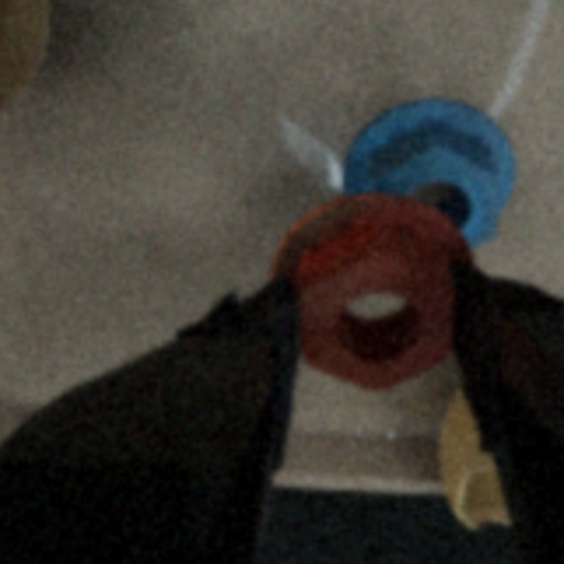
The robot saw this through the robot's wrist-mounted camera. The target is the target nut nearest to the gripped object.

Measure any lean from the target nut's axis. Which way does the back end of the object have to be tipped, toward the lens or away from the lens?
Away from the lens
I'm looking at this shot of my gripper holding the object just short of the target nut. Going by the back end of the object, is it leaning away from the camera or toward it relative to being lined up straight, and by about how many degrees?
Toward the camera, 6°
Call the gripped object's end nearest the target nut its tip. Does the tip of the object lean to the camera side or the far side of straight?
It leans to the far side, by 6°.
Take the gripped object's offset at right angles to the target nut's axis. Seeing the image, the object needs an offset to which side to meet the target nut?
The right
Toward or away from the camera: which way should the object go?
Away from the camera
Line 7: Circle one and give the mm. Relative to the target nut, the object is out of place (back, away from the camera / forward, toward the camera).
Forward, toward the camera, 3 mm
